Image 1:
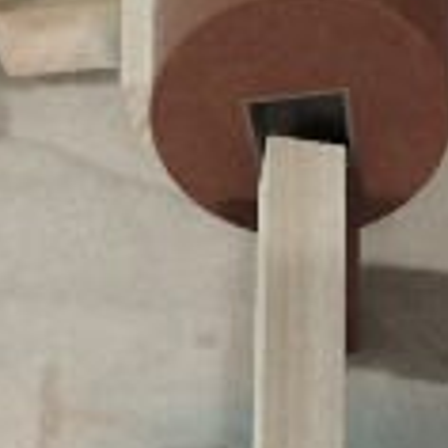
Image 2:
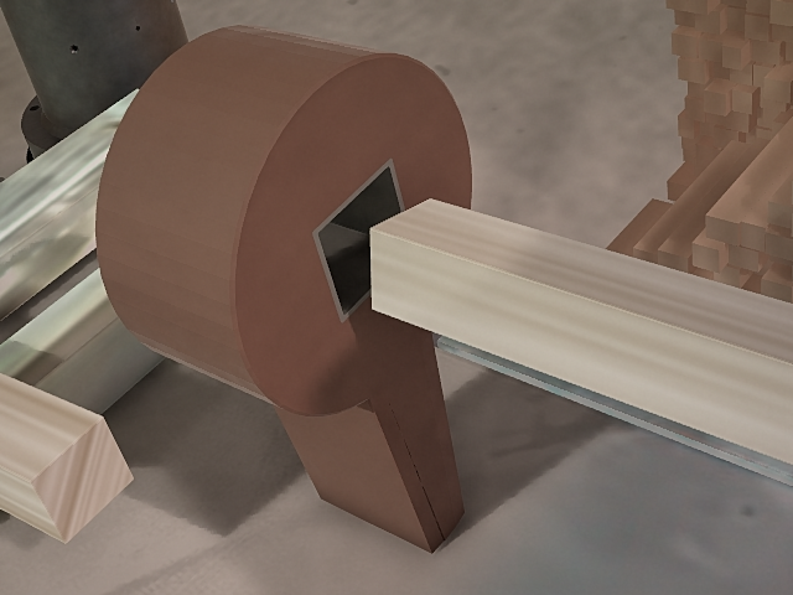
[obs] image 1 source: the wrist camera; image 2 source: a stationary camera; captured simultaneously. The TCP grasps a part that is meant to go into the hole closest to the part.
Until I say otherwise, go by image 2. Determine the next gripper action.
Roll the part 18° counterclockwise, as seen from its tail end. Then guide it straight in.
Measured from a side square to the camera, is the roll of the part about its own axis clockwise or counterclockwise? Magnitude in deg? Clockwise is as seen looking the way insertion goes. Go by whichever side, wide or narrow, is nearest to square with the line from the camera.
counterclockwise, 31°
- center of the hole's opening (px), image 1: (301, 134)
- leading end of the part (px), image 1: (301, 167)
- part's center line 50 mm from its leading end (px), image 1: (298, 367)
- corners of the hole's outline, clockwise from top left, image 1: (247, 103), (343, 92), (350, 163), (262, 172)
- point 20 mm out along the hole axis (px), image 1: (300, 212)
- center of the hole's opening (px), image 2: (366, 240)
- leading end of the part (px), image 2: (400, 253)
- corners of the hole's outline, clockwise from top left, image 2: (317, 233), (389, 165), (410, 247), (343, 315)
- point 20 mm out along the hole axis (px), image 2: (450, 268)
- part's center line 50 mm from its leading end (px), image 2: (638, 331)
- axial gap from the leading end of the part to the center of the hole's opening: 8.3 mm
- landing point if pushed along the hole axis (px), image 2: (367, 242)
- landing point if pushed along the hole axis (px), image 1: (301, 135)
